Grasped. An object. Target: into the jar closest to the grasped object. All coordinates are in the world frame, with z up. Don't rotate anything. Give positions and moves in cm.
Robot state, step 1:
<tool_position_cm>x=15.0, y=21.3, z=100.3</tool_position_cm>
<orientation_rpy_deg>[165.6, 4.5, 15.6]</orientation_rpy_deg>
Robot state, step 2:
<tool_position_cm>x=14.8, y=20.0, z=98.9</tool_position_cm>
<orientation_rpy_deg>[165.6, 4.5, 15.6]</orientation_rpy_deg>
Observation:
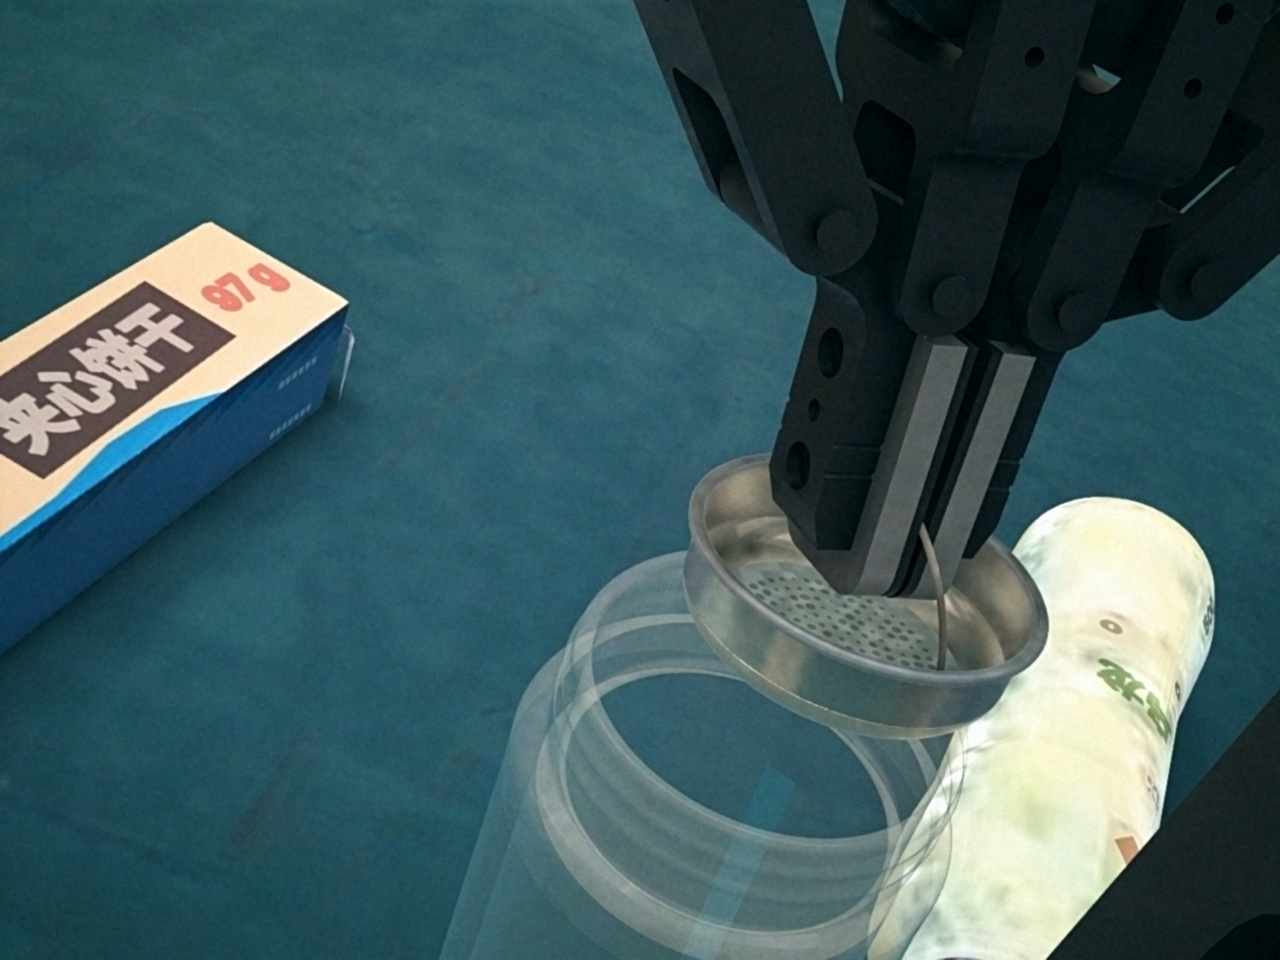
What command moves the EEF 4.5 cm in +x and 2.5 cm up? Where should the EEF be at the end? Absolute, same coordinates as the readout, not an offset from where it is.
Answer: x=19.3, y=20.0, z=101.4
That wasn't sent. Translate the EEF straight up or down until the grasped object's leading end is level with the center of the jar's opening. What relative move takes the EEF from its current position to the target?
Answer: x=0.0, y=0.0, z=-0.8
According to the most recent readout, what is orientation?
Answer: [165.6, 4.5, 15.6]
